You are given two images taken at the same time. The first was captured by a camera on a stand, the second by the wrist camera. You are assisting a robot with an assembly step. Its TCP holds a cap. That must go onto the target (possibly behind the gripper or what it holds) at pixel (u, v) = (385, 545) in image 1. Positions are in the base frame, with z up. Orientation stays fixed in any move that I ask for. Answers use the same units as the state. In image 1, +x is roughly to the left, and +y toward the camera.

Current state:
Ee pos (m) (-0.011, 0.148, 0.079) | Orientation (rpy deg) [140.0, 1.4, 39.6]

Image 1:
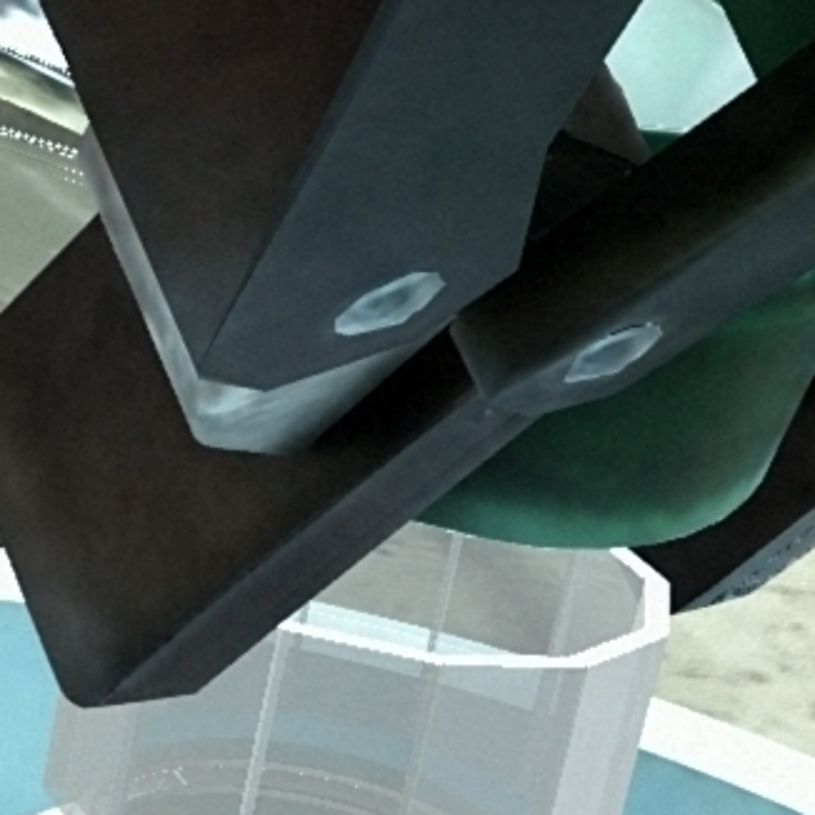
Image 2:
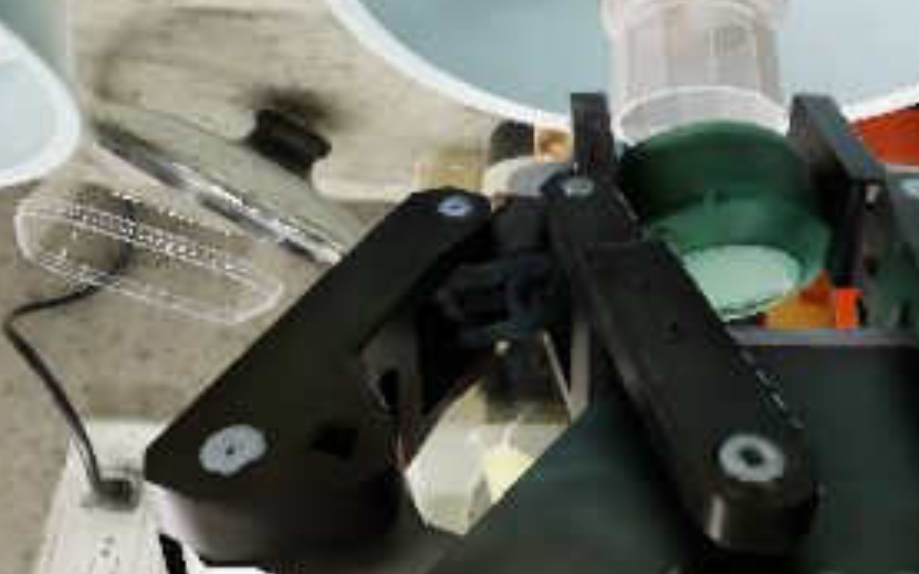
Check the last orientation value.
[140.0, 1.4, 39.6]
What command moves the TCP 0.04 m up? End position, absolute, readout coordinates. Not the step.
(-0.011, 0.148, 0.119)
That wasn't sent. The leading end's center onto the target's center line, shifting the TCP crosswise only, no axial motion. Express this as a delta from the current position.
(0.000, 0.000, 0.000)
